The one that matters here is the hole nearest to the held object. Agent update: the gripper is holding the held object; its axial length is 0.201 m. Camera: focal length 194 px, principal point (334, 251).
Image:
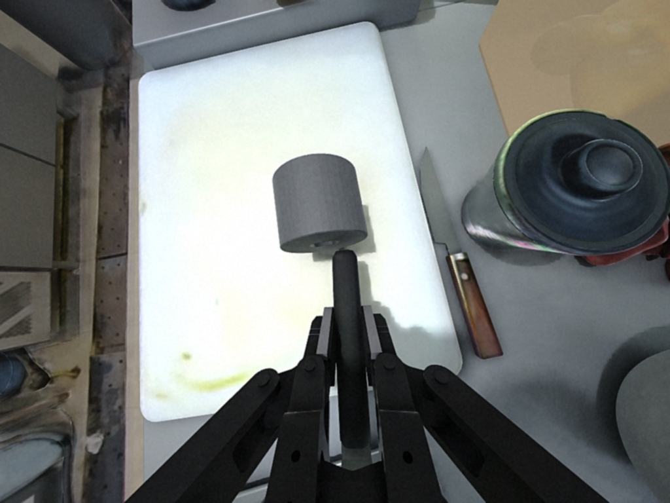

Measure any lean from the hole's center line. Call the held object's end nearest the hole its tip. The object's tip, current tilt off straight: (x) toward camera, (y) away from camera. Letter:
y

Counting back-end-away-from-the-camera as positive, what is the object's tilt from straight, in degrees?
-15 degrees

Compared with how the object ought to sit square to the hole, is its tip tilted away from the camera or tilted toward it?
Away from the camera

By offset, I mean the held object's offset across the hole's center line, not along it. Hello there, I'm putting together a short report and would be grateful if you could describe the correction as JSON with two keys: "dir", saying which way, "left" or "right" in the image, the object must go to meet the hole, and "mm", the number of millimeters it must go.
{"dir": "left", "mm": 12.4}

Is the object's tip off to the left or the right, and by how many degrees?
The right, 6°
